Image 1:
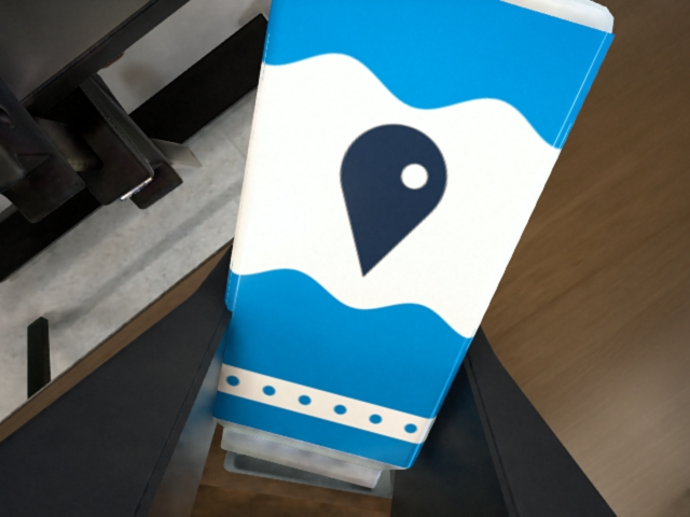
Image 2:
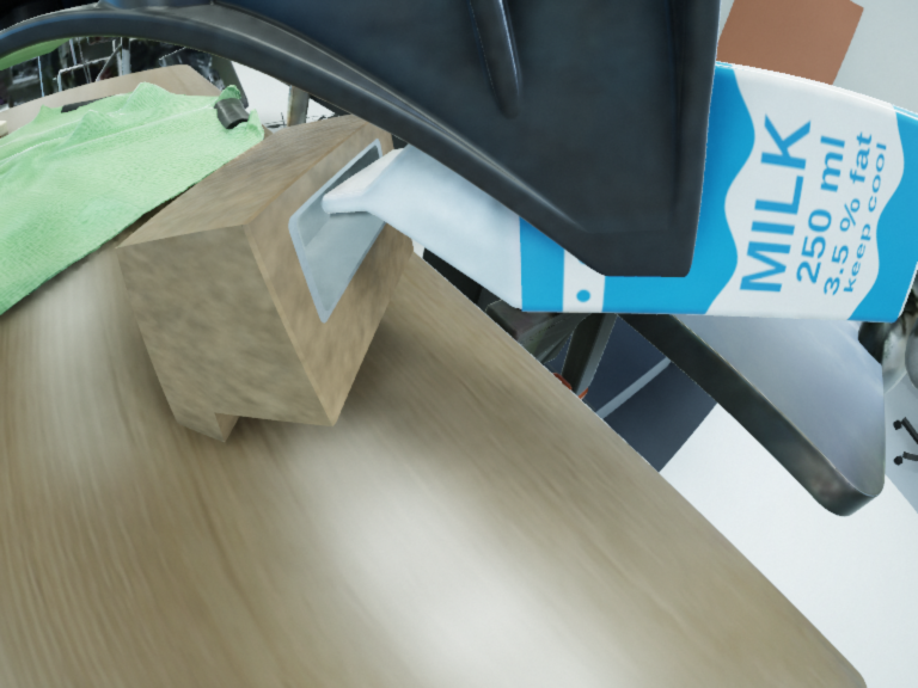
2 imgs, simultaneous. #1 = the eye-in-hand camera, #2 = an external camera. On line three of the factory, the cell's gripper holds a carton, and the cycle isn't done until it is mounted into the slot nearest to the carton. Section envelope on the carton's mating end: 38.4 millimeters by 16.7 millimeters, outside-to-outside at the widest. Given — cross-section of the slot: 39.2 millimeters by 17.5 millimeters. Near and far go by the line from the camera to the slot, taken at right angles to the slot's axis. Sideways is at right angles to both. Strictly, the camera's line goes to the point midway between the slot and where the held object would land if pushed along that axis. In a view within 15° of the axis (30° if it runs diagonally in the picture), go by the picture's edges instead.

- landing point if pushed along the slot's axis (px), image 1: [296, 470]
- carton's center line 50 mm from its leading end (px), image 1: [349, 295]
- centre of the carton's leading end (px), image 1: [298, 466]
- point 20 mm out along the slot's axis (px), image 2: [456, 208]
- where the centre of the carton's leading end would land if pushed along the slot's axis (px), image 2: [353, 176]
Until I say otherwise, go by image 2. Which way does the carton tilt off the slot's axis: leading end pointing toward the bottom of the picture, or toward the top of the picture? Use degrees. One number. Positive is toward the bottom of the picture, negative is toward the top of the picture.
-0.3
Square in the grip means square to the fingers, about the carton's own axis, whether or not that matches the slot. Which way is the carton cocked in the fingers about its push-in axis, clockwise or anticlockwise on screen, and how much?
clockwise, 5.5°
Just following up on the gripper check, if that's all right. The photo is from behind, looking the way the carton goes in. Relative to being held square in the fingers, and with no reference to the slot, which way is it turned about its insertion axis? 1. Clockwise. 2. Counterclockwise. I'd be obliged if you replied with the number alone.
1
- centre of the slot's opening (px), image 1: [315, 452]
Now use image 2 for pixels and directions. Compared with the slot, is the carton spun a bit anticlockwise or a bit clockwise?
clockwise
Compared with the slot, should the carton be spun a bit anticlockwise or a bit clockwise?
anticlockwise
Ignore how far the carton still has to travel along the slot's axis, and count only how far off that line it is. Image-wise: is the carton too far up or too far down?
Too far up
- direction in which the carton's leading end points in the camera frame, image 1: [-0.24, 0.85, 0.47]
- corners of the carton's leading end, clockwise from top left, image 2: [318, 196], [389, 149], [391, 162], [322, 215]
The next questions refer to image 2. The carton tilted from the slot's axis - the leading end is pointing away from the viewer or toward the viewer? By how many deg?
toward, 1.1 deg
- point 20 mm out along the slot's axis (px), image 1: [335, 395]
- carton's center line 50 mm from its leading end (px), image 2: [632, 166]
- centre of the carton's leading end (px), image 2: [361, 175]
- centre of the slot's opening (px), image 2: [353, 215]
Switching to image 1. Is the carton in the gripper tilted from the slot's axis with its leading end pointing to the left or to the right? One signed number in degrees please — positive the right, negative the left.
1.1
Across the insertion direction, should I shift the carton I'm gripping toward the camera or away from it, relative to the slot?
I should shift it away from the camera.
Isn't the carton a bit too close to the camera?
Yes
